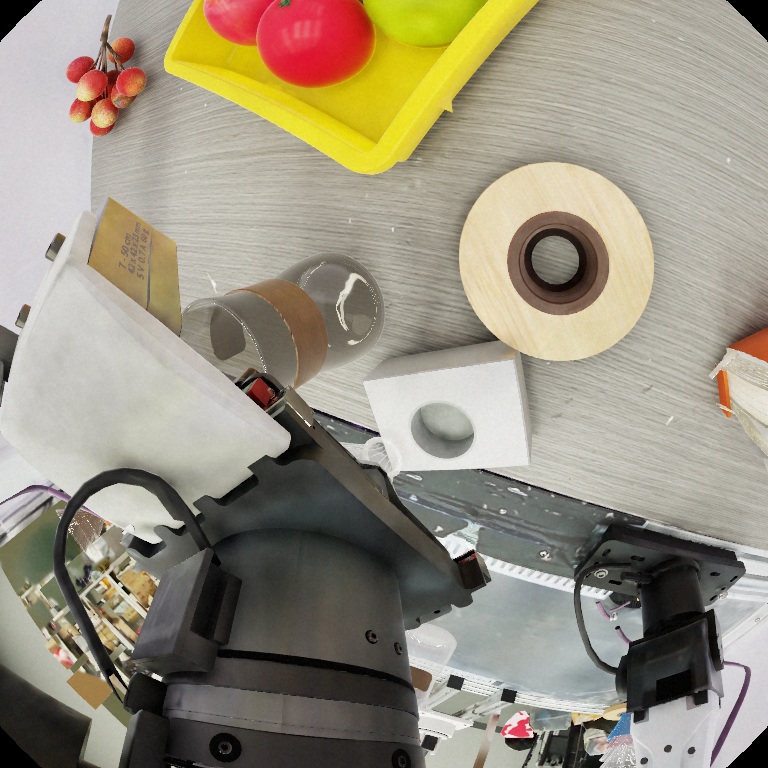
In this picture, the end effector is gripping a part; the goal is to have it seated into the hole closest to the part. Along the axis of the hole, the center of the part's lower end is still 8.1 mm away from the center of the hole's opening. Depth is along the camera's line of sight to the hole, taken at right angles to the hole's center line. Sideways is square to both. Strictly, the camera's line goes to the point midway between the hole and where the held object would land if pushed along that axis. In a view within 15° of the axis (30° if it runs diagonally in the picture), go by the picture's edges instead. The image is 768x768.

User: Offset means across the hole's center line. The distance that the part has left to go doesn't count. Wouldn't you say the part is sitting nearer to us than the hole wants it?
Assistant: No

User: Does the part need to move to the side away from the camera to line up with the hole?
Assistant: No

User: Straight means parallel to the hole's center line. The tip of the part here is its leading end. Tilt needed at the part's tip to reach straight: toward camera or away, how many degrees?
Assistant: Toward, 5°

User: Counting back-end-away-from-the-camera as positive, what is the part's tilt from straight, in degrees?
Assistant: -5 degrees

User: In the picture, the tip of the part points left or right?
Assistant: right

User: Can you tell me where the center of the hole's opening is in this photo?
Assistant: (441, 431)

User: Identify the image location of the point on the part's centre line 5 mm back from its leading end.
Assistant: (379, 460)

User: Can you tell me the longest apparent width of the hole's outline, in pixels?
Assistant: 65

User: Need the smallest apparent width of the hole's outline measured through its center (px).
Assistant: 53

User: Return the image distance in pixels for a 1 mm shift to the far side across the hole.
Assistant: 1.2

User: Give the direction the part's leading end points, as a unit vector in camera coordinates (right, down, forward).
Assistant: [0.49, -0.26, 0.83]

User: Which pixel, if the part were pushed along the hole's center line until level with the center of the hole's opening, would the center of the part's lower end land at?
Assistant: (387, 451)

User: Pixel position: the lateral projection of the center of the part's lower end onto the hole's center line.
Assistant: (438, 438)

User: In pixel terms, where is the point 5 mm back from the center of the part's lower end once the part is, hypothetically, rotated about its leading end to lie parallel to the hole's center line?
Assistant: (380, 461)
